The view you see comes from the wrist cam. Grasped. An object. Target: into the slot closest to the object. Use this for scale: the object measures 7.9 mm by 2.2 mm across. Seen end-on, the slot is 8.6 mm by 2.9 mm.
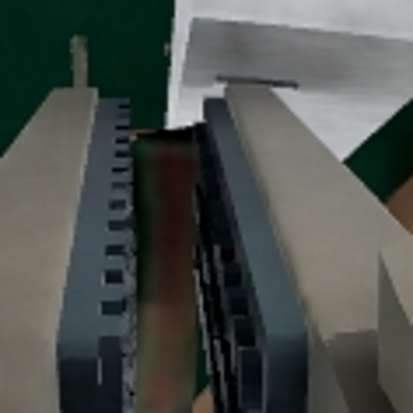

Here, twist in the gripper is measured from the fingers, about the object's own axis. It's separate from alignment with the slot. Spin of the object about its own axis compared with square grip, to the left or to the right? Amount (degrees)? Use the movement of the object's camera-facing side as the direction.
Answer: 15 degrees left

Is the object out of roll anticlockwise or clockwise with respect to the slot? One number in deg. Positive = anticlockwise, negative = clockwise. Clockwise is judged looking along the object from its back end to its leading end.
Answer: +16

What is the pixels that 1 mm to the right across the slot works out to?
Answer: 9.8

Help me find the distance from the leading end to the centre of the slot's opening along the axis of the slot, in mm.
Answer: 5.6

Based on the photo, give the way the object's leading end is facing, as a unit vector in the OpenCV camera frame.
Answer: [0.08, -1.00, -0.04]

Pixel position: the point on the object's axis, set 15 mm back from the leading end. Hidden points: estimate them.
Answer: (165, 273)

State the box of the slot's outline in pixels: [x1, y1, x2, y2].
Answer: [214, 74, 300, 89]

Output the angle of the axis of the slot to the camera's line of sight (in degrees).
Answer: 75

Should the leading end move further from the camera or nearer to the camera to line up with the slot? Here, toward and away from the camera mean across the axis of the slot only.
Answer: Further

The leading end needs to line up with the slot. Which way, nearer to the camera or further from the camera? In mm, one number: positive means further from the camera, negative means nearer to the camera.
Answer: +2.8

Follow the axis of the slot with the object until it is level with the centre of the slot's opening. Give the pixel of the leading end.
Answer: (180, 69)

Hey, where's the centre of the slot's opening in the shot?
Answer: (257, 82)

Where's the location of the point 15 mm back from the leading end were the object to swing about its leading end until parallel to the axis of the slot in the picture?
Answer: (165, 272)

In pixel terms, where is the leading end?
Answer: (176, 123)

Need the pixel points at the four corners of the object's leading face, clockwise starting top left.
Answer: (135, 120), (213, 122), (217, 126), (141, 124)
